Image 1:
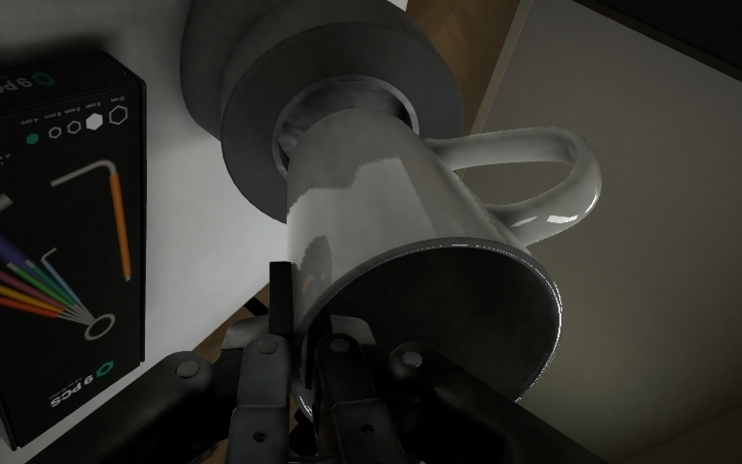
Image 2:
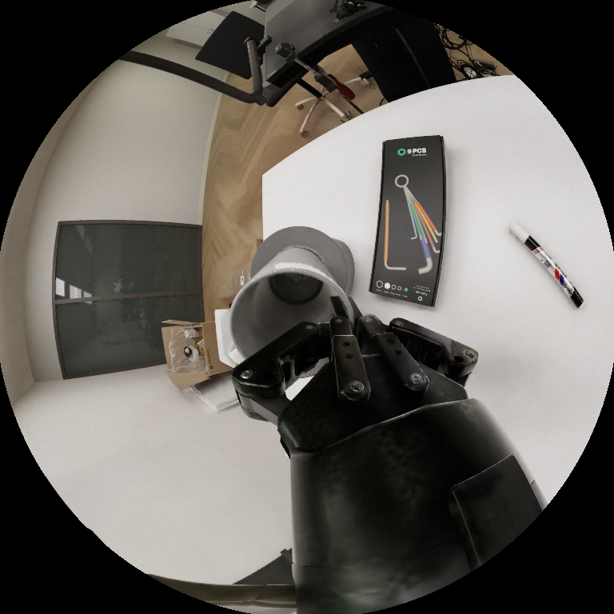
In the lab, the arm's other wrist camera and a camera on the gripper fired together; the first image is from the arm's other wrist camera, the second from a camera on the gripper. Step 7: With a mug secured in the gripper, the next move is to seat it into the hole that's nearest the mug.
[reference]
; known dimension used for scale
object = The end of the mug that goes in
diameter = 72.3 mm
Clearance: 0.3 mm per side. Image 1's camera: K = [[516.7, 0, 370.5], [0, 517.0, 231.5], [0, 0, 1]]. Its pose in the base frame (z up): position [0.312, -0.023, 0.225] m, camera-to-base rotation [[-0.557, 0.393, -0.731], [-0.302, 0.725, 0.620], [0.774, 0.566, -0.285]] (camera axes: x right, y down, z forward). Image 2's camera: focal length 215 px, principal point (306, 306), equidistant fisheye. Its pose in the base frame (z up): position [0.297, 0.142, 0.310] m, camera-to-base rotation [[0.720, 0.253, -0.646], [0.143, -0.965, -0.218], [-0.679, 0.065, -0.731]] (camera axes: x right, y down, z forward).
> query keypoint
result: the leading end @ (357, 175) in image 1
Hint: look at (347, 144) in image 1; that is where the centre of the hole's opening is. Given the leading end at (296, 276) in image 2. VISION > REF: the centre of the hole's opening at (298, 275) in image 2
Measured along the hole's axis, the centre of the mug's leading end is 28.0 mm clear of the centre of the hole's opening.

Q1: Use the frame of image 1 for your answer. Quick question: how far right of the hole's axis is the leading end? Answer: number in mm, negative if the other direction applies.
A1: 0.6

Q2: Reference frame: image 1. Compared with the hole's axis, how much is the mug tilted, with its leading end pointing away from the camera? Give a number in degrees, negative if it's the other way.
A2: 12

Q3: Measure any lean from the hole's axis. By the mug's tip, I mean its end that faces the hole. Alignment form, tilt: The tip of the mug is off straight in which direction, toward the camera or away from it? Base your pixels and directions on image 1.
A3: The tip is off straight by 12° away from the camera.
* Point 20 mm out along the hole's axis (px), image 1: (353, 166)
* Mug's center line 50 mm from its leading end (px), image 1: (378, 226)
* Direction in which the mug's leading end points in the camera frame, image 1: [-0.19, -0.52, 0.83]
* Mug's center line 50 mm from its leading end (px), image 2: (294, 291)
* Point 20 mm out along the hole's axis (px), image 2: (297, 276)
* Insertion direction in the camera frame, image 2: [0.02, -0.22, 0.98]
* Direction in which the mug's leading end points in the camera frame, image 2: [-0.02, -0.41, 0.91]
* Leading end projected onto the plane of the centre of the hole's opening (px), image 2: (297, 275)
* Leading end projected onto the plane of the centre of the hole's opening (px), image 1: (348, 143)
